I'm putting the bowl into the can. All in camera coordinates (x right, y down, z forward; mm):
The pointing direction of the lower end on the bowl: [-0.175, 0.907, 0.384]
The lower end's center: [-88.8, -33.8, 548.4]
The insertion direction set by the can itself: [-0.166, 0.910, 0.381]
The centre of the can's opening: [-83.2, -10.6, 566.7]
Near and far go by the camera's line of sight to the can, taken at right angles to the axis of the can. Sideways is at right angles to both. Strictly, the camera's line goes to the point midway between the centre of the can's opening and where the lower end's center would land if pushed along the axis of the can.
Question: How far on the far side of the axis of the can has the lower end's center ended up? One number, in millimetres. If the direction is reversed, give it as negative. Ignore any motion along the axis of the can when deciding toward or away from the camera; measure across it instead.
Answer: -6.8
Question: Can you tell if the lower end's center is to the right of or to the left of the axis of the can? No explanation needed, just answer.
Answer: left
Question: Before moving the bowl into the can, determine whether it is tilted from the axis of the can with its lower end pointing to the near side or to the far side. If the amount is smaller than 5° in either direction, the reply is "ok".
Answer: ok
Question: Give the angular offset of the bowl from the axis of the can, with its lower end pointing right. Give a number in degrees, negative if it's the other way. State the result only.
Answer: -0.5
